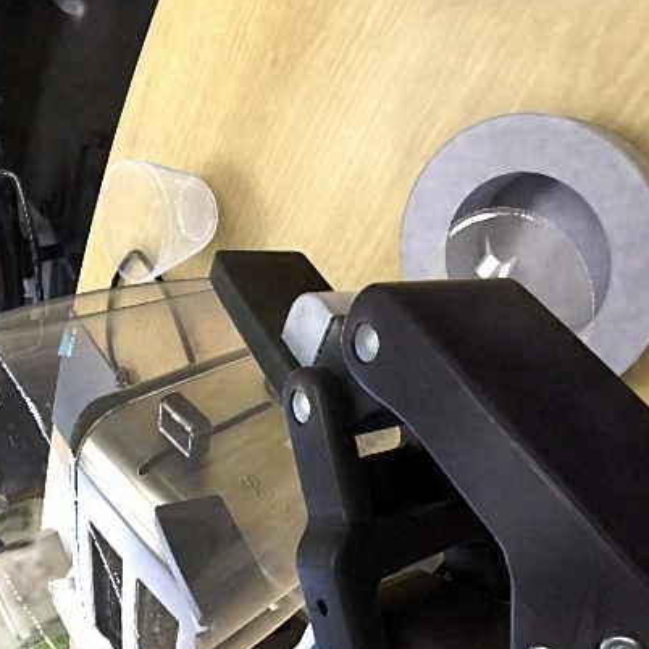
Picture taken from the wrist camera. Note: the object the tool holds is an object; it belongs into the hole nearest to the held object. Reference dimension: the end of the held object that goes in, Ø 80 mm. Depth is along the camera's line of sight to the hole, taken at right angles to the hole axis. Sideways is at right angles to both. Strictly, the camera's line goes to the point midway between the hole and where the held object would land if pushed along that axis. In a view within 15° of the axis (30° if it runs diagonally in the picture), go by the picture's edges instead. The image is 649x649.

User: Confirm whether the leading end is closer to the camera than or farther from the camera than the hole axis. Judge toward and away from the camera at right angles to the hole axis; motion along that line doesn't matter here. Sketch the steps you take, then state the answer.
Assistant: Leading end at (504, 301), hole at (523, 262)
Gap along the axis ≈ 23.5 mm
Pushed straight in, it lands at (524, 289)
Its miss has a component of 12.0 px farther from the camera
Scale that way ≈ 2.0 px/mm
Offset = 12.0 / 2.0 = 6.0 mm
So: farther
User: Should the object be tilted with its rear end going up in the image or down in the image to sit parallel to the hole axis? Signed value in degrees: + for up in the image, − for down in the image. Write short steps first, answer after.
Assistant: Leading end at (504, 301)
50 mm back along its center line: (447, 331)
If it were straight, that would be at (450, 332)
The difference has a component of 1.7 px up in the image
At about 2.8 px/mm, that's 1.7 / 2.8 = 0.6 mm
Its rear end leans asin(0.6 / 50) = 1° that way, so its leading end points down in the image
So: -1
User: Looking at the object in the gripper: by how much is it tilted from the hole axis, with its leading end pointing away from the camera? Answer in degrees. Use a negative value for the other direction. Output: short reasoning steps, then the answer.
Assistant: Leading end at (504, 301)
50 mm back along its center line: (447, 331)
If it were straight, that would be at (450, 332)
The difference has a component of 1.9 px farther from the camera
At about 2.38 px/mm, that's 1.9 / 2.38 = 0.8 mm
Its rear end leans asin(0.8 / 50) = 1° that way, so its leading end points closer to the camera
So: -1
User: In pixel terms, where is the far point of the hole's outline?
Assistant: (455, 298)
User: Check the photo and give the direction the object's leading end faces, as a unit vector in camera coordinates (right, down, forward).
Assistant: [0.59, -0.13, 0.79]
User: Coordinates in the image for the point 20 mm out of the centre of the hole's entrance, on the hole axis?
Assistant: (507, 270)
